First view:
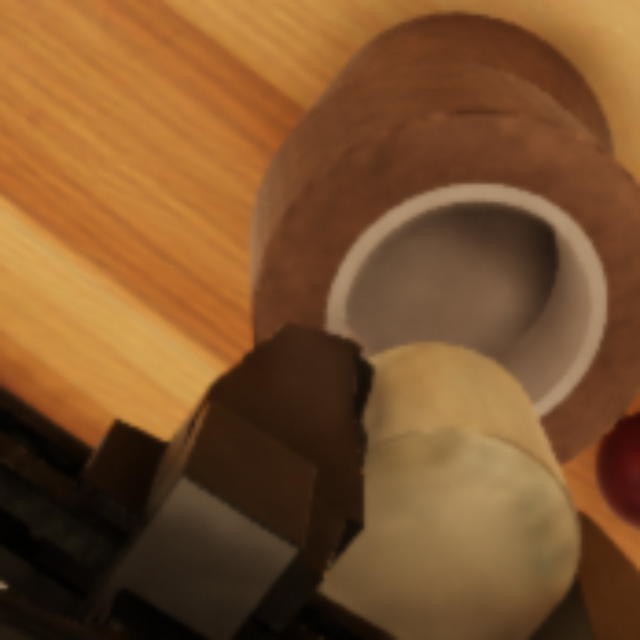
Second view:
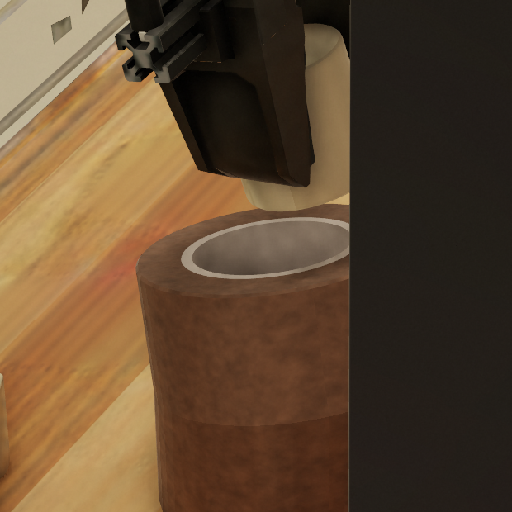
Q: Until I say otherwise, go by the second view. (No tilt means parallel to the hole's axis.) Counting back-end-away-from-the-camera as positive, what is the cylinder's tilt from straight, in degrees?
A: -6 degrees
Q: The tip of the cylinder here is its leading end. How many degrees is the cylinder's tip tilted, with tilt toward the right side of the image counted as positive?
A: 9°
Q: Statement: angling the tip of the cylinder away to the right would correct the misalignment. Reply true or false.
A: false
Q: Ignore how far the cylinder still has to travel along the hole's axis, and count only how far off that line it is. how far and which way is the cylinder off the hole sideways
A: 11 mm right
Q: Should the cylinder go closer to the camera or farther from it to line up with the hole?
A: Farther
